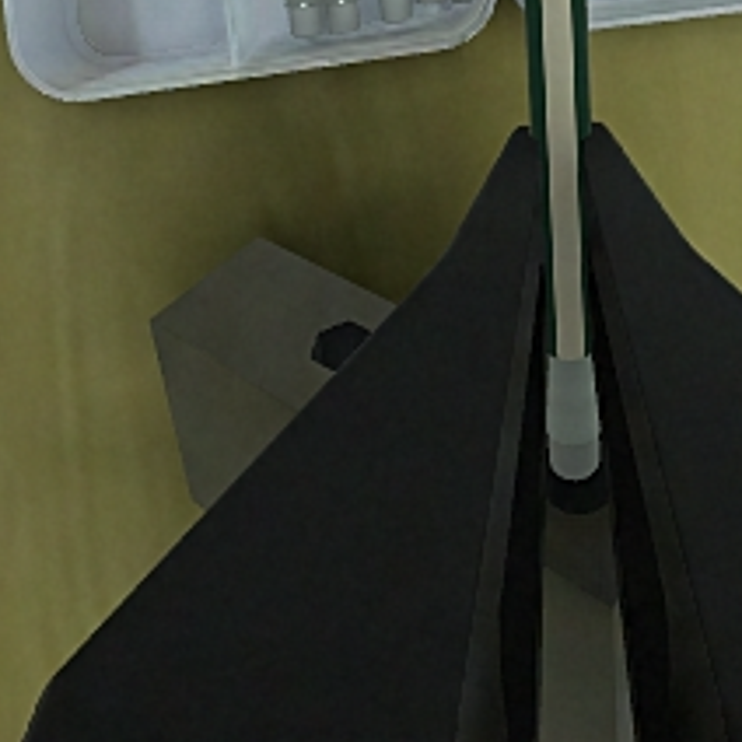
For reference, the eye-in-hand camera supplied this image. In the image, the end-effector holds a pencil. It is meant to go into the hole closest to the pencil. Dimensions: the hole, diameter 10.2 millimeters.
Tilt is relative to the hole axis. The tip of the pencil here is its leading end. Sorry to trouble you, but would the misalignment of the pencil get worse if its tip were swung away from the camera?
No
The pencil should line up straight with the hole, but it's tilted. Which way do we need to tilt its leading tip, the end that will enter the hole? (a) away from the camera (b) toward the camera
a
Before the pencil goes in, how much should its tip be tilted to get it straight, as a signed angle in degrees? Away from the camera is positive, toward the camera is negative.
+7°
